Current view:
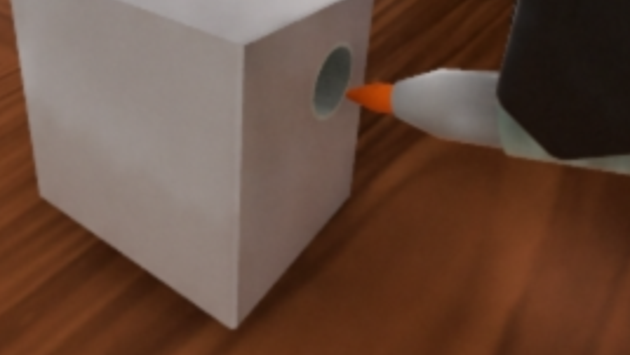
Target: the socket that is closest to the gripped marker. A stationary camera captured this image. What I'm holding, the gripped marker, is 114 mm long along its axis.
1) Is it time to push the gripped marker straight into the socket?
No. Swing the gripped marker's tail end 13 deg toward the bottom of the picture and 7 deg away from the viewer, pivoting on its leading end. Shift the gripped marker 1.3 mm toward the top of the picture and 0.7 mm toward the viewer. Then guide it straight in.
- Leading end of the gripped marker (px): [345, 94]
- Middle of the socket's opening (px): [333, 81]
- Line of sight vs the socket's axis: 65 deg
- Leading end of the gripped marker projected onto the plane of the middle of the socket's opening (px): [332, 89]
